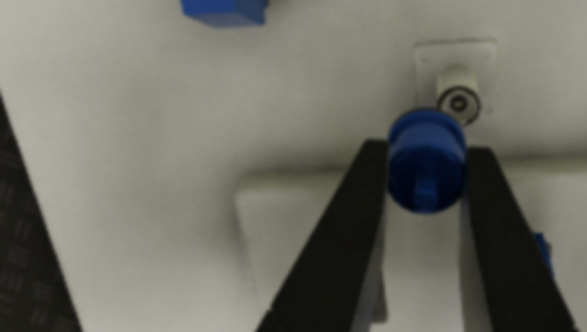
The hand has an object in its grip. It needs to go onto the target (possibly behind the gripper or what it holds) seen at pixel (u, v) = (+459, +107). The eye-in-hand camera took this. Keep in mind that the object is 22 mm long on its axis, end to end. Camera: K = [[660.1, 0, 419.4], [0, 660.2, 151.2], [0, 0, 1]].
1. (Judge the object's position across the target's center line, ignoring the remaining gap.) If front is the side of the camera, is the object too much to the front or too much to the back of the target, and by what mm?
Too much to the back, 4.4 mm.
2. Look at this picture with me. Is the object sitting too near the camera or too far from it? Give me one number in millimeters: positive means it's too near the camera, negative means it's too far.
-4.4 mm
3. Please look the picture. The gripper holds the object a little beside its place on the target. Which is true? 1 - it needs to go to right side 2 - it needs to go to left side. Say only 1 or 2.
1
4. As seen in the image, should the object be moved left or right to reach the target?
Right
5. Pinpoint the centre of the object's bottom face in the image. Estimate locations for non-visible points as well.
[426, 142]
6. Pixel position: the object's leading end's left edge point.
[386, 143]
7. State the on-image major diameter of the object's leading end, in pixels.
79 px
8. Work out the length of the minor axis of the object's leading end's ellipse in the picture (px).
72 px
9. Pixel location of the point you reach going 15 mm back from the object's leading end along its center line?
[425, 180]
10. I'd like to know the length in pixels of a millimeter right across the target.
5.2
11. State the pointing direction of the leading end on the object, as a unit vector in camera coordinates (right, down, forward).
[0.01, -0.43, 0.90]
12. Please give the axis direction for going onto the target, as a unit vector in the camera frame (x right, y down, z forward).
[0.03, -0.41, 0.91]
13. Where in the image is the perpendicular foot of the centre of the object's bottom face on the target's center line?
[460, 120]
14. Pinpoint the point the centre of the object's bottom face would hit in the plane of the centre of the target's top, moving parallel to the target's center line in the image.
[426, 129]
